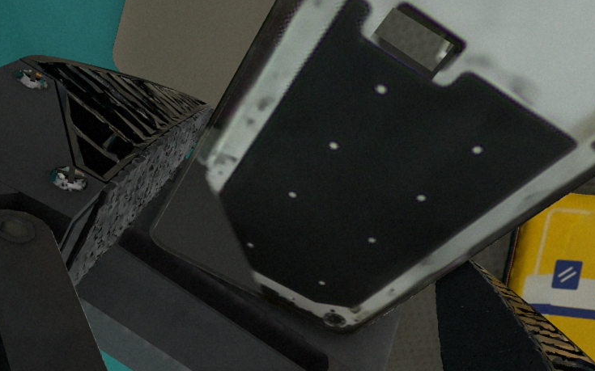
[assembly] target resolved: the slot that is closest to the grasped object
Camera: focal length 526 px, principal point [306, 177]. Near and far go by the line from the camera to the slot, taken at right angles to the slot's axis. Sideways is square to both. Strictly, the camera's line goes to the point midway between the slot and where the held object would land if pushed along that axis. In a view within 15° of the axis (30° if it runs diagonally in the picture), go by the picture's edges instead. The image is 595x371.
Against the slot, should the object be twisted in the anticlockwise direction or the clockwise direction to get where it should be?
clockwise
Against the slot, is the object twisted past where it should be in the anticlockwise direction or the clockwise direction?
anticlockwise
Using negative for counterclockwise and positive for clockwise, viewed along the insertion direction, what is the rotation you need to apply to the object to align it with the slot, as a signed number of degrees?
+9°
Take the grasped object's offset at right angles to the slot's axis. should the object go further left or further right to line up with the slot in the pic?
further left
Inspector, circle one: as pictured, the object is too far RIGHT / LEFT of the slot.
Right
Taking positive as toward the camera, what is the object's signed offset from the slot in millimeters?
-9.0 mm
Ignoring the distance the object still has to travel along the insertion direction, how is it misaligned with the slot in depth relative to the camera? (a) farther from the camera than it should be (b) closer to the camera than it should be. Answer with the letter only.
a
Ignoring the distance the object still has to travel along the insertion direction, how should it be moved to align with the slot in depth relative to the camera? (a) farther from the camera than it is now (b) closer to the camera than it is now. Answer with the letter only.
b
